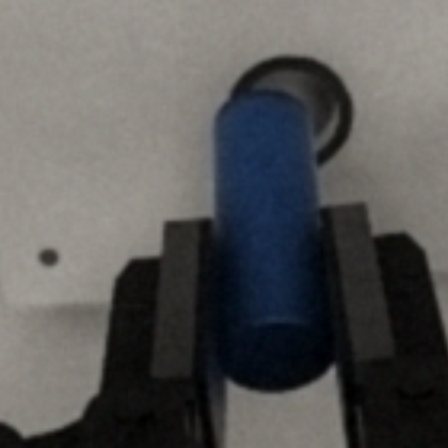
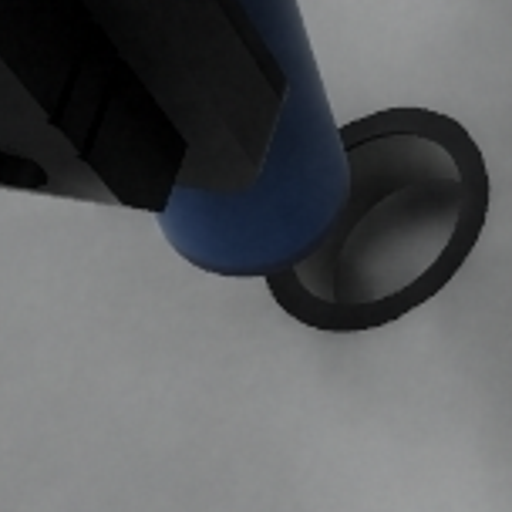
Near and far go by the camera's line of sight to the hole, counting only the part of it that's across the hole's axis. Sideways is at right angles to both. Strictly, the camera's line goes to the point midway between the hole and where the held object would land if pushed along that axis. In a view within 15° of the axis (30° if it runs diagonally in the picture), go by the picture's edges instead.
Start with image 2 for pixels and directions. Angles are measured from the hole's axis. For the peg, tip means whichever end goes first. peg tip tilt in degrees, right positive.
-12
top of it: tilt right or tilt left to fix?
left
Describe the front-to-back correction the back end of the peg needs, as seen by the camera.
Leaning away from the camera
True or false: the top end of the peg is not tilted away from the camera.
True
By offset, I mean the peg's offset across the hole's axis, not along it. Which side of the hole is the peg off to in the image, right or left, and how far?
Left, 5.5 mm
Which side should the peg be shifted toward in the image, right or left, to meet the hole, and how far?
Right, 5.5 mm
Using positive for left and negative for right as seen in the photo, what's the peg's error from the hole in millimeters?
+5.5 mm
